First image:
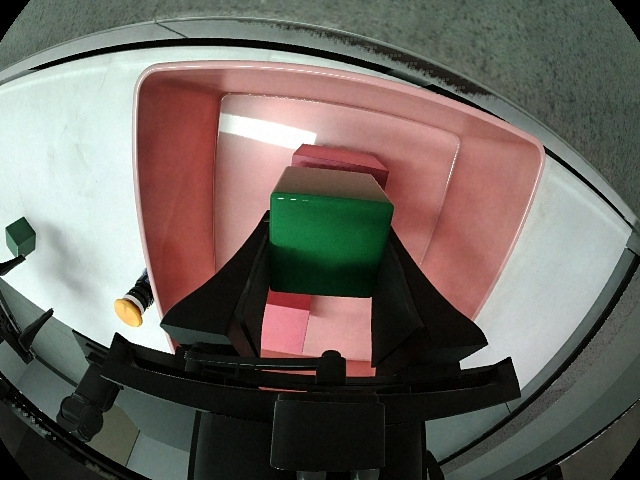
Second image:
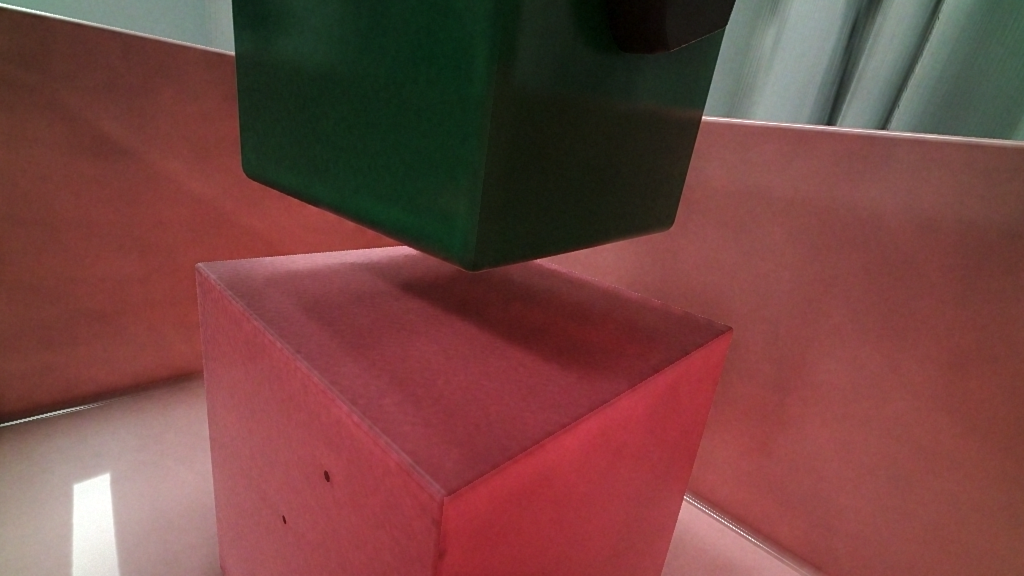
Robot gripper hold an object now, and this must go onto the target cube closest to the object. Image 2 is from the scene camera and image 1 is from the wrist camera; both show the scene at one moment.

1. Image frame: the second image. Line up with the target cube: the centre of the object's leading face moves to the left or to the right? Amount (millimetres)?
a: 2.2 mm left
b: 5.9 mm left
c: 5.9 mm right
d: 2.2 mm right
d

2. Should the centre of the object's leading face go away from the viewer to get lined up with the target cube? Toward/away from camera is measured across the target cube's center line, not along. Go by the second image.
No

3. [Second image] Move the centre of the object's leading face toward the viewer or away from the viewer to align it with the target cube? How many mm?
Toward, 5.5 mm
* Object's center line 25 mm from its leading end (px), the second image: (489, 30)
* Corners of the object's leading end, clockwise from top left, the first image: (285, 165), (372, 173), (359, 248), (282, 241)
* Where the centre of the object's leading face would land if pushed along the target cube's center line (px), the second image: (461, 282)
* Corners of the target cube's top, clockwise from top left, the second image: (188, 258), (481, 238), (737, 327), (445, 497)
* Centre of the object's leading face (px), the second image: (469, 208)
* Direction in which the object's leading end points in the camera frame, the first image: [0.00, -0.48, 0.88]
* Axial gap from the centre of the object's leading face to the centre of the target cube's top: 12.1 mm
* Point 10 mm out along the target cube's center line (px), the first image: (333, 212)
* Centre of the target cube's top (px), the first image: (333, 207)
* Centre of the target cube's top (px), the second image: (473, 294)

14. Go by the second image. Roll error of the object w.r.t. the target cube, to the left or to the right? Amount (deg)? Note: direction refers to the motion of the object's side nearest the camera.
Right, 4°
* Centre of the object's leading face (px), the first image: (325, 209)
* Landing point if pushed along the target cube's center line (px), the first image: (325, 202)
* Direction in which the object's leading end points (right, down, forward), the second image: [-0.14, 0.93, 0.33]
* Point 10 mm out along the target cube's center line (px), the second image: (481, 230)

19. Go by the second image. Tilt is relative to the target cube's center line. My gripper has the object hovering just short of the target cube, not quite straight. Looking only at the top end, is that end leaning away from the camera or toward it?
Toward the camera.

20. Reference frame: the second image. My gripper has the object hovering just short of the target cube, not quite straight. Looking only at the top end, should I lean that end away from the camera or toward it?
Away from the camera.

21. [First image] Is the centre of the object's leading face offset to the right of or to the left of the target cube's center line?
Left

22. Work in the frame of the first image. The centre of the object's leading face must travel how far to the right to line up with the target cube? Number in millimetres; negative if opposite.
+4.9

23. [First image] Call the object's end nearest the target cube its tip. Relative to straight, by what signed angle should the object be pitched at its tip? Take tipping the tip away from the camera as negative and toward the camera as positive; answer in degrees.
-2°

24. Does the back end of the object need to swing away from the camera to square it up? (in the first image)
No

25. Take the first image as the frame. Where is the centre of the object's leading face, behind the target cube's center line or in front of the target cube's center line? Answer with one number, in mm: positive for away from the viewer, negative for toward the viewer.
-3.4

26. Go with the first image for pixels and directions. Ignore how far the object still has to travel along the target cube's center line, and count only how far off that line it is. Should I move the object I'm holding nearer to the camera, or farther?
I should move it farther.
